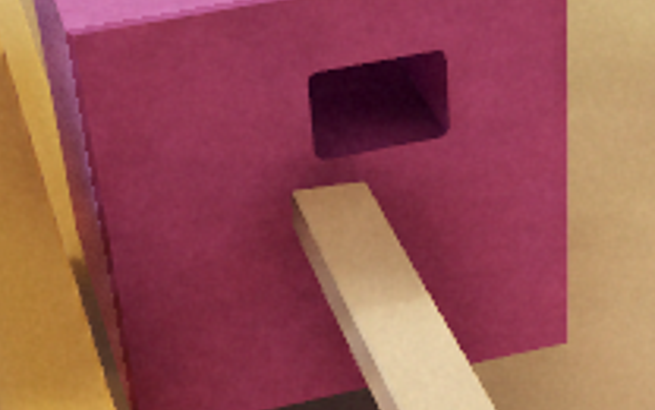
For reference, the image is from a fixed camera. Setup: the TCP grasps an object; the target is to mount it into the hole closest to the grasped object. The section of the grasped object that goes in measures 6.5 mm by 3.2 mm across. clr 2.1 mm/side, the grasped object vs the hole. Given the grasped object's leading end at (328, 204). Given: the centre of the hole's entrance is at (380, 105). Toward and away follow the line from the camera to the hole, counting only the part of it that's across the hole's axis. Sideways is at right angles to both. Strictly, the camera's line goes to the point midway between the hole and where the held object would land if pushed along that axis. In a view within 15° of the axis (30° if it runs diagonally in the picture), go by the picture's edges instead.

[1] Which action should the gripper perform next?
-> Swing the object's rear end 2 deg away from the camera, pivoting on its leading end. Roll it 3 deg counterclockwise, as seen from its rear end. Shift the object 7 mm right and 4 mm toward the camera. Then push it straight in.

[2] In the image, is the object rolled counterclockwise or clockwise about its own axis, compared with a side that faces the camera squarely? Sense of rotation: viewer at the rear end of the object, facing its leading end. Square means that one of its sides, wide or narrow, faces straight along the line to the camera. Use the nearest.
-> clockwise

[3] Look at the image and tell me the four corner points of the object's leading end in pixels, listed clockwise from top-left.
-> (289, 191), (366, 179), (367, 217), (291, 229)

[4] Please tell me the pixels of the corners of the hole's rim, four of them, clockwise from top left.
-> (306, 73), (446, 48), (449, 135), (314, 162)

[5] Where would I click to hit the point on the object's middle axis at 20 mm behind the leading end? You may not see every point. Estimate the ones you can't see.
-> (409, 336)

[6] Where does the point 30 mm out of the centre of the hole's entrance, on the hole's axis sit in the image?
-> (514, 319)

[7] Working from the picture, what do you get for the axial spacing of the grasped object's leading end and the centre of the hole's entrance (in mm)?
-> 2 mm

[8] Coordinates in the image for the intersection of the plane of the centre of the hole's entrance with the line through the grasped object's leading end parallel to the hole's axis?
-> (322, 192)

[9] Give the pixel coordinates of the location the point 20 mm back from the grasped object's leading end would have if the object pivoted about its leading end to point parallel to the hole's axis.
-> (405, 349)
